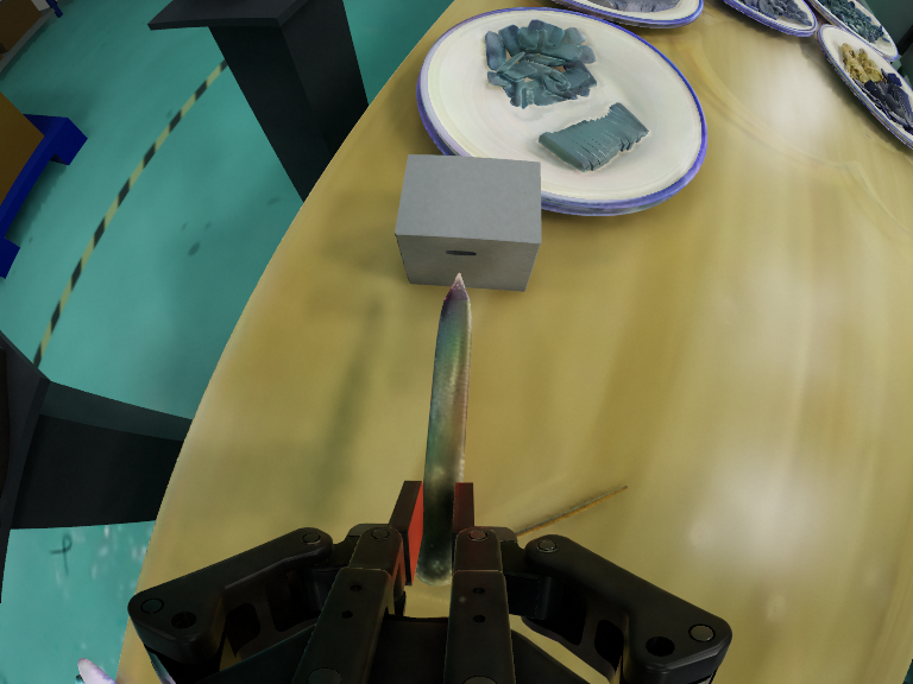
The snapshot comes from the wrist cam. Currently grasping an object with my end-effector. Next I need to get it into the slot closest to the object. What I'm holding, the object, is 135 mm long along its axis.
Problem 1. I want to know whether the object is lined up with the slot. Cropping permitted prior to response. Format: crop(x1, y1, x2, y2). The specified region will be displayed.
crop(380, 210, 550, 380)
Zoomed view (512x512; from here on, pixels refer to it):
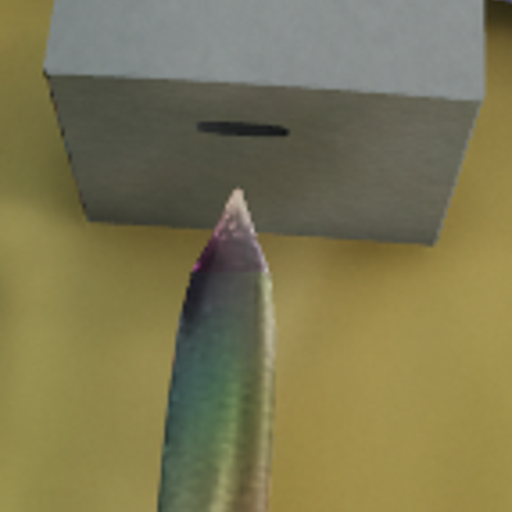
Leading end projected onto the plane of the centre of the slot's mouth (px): [244, 114]
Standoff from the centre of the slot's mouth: 13 mm
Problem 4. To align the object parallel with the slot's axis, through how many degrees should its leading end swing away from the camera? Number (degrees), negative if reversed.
-9
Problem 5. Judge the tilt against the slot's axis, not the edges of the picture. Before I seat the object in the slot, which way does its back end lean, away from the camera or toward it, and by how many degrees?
Toward the camera, by 9 degrees.
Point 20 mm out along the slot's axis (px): [232, 243]
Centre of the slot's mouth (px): [242, 129]
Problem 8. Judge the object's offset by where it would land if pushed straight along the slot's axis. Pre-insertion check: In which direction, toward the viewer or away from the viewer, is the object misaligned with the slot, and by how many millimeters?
Toward the viewer, 5 mm
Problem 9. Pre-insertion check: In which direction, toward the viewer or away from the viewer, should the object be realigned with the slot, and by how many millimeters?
Away from the viewer, 5 mm
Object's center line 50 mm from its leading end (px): [212, 495]
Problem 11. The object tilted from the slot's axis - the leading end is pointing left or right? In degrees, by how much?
0 degrees
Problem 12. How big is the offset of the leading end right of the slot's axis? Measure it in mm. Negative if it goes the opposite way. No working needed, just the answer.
0
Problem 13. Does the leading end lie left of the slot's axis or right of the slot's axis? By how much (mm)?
0 mm
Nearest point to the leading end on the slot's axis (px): [235, 203]
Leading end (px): [237, 189]
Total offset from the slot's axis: 5 mm
